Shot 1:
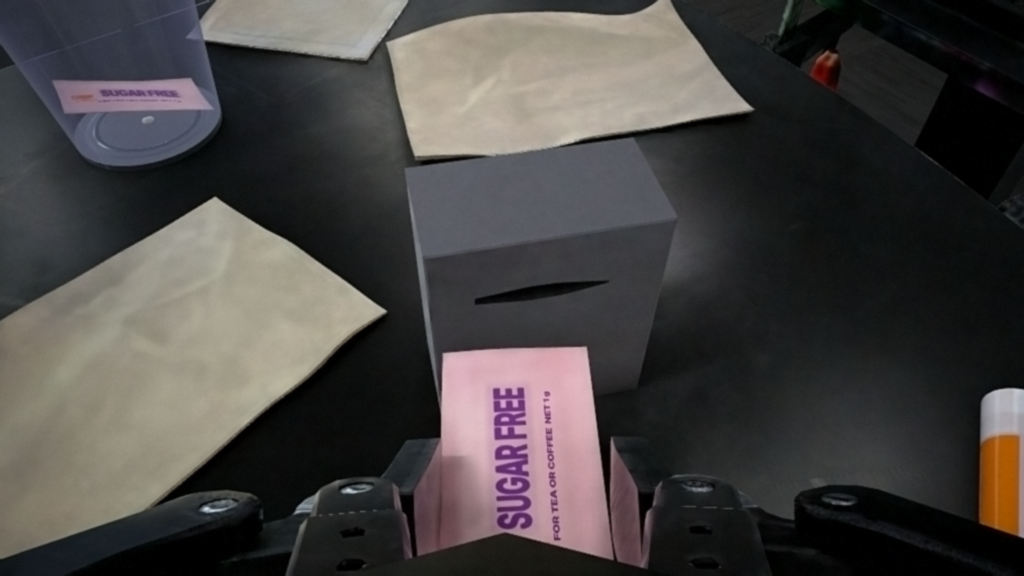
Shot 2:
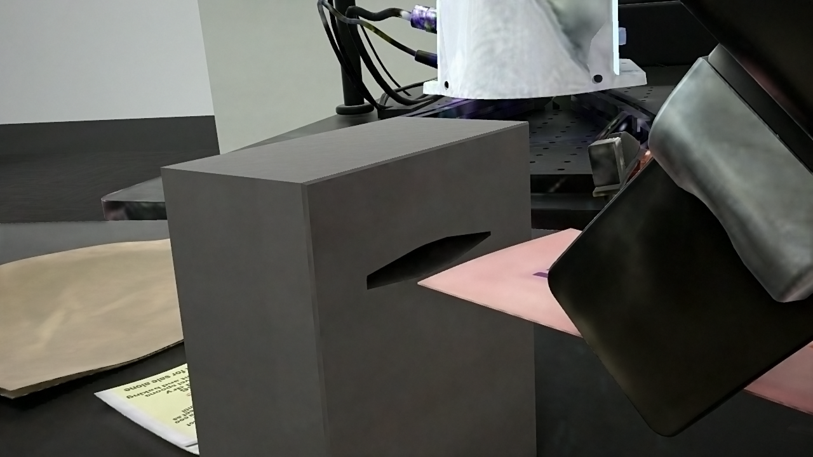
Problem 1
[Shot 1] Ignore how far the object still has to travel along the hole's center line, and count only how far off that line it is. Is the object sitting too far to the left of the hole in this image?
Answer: Yes

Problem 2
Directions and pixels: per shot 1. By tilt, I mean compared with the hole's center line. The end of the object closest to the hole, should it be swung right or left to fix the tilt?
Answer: It should be swung left.

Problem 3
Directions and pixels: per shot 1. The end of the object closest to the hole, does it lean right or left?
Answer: It leans right.

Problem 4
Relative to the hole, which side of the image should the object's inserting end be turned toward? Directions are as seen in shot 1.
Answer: Left

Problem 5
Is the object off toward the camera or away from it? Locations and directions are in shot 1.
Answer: toward

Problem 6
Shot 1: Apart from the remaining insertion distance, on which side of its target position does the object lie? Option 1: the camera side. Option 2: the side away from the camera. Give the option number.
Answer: 1
